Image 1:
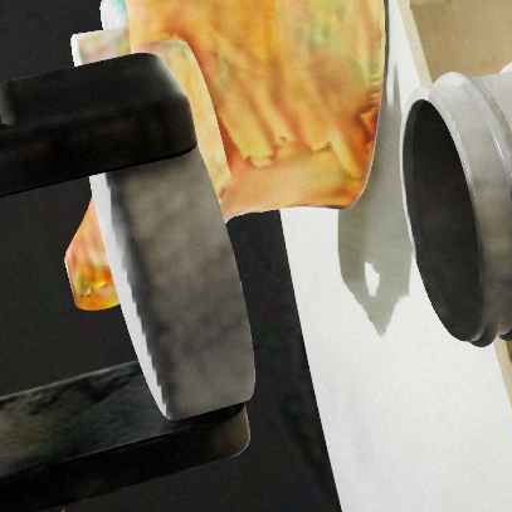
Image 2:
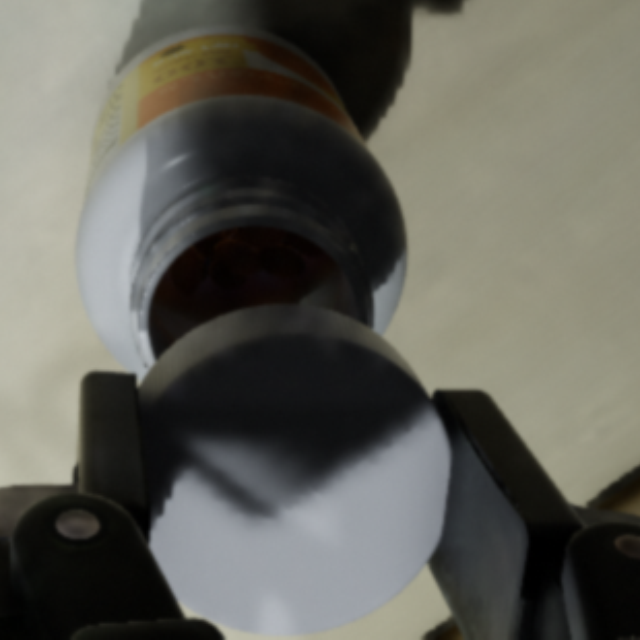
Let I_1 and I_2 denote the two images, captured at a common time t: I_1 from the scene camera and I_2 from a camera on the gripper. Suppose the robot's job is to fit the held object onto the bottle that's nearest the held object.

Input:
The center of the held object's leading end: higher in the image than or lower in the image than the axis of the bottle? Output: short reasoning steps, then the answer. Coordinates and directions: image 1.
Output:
Leading end at (207, 254), bottle at (438, 216)
Gap along the axis ≈ 31.3 mm
Pushed straight on, it lands at (428, 212)
Its miss has a component of 5.6 px toward the top of the picture
Scale that way ≈ 7.33 px/mm
Offset = 5.6 / 7.33 = 0.8 mm
=> higher
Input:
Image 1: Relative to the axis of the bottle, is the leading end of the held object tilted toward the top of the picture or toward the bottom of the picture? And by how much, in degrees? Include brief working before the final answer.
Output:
Leading end at (207, 254)
10 mm back along its center line: (134, 273)
If it were straight, that would be at (132, 268)
The difference has a component of 5.2 px toward the bottom of the picture
At about 7.62 px/mm, that's 5.2 / 7.62 = 0.7 mm
Its rear end leans asin(0.7 / 10) = 4° that way, so its leading end points toward the top of the picture
=> up, 4°
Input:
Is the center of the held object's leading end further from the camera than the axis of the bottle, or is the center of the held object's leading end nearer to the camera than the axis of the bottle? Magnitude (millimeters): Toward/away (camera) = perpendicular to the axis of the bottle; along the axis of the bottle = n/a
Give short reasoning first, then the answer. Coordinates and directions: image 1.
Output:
Image 1: leading end at (207, 254), bottle at (438, 216)
Image 2: leading end at (277, 451), bottle at (252, 324)
Let g be the gap along the axis, d the offset away from image 1's camera, and s the offset downward in image 1
s ≈ -0.8 mm
In image 1 it looks 31.2 mm out along the axis: 0.96 g + 0.28 d = 31.2
In image 2 it looks 16.5 mm out along the axis: 0.41 g + 0.9 d - 0.17 s = 16.5
Solving: g = 31.4 mm, d = 3.9 mm
=> further, 3.9 mm
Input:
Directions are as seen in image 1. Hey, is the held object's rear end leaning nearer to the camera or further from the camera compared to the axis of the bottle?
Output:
nearer
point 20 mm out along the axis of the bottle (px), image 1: (295, 243)
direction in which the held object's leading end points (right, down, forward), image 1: [0.93, -0.27, 0.26]
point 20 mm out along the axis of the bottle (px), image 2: (264, 383)
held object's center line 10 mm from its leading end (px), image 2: (289, 487)
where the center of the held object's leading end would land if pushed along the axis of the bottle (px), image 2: (257, 350)
